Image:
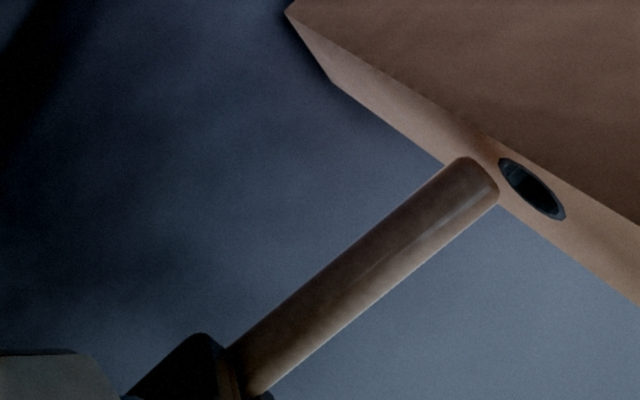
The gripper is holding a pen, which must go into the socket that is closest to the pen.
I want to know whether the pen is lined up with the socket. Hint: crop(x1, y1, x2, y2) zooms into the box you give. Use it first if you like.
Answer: crop(270, 0, 610, 340)
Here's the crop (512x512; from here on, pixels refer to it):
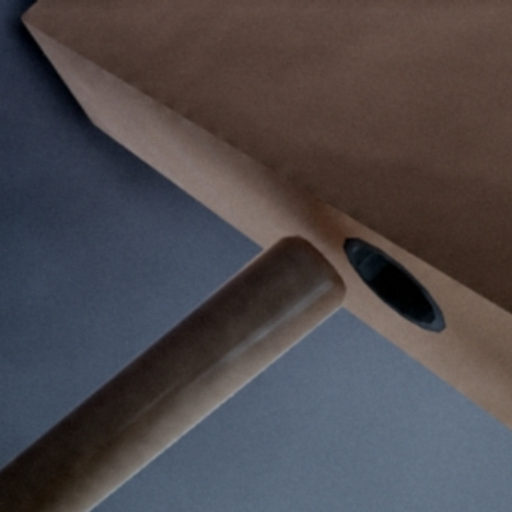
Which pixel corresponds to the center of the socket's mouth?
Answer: [392, 285]
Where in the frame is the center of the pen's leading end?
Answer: [319, 263]
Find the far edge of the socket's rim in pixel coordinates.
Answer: [379, 293]
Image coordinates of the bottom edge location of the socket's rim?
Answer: [432, 323]
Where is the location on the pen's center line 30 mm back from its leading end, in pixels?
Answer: [99, 443]
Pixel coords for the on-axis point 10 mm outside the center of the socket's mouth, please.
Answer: [317, 351]
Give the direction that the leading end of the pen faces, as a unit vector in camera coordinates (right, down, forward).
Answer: [0.76, -0.64, -0.07]
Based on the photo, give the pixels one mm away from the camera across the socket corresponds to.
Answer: 3.1
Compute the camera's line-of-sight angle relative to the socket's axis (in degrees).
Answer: 73 deg
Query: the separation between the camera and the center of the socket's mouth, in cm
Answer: 7.8 cm
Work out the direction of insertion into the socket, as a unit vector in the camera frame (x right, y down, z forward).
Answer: [0.74, -0.67, -0.02]
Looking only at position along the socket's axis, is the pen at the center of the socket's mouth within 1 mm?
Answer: no
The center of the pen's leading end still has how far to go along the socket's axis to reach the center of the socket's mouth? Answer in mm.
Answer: 3 mm
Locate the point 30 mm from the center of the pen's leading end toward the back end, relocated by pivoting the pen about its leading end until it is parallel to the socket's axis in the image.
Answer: [106, 455]
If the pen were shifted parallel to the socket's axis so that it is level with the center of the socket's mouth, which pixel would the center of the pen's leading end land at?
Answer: [343, 242]
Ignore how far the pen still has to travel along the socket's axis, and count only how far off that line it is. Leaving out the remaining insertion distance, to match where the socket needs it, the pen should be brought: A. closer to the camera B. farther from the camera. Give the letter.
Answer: A
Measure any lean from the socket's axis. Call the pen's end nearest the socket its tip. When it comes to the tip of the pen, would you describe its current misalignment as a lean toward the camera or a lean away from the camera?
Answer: Toward
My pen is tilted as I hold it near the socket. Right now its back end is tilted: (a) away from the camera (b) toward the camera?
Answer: a
